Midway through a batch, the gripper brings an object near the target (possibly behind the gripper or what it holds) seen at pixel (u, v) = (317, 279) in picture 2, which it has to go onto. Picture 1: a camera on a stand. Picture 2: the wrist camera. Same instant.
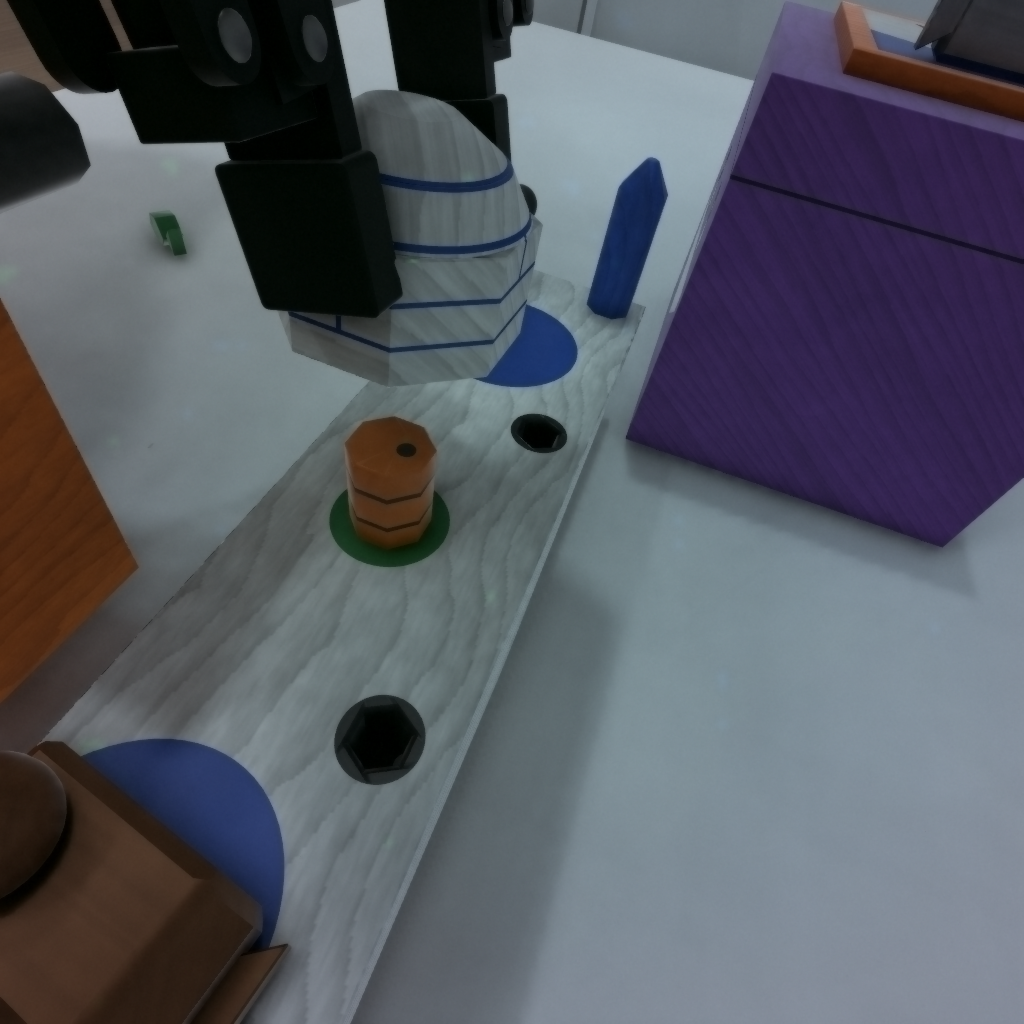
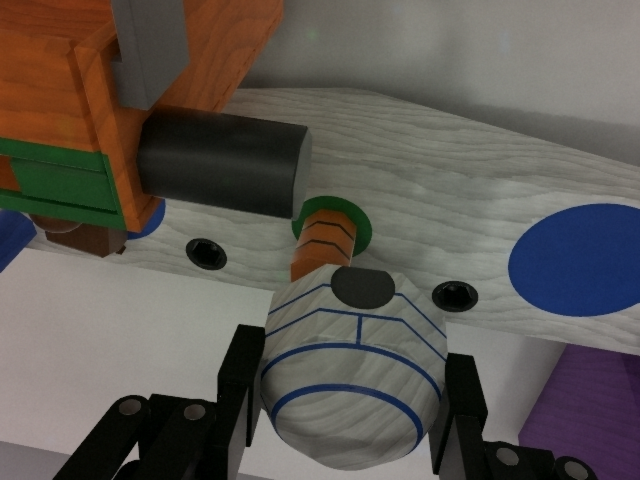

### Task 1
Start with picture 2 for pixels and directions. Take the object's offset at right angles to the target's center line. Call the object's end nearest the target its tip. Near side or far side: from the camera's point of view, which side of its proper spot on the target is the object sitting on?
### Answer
Near side
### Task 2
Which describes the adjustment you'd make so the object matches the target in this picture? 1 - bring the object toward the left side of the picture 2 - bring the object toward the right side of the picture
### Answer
1
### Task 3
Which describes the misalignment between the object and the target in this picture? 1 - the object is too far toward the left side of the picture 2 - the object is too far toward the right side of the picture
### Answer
2
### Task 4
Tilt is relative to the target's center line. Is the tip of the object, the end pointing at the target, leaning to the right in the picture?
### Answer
No
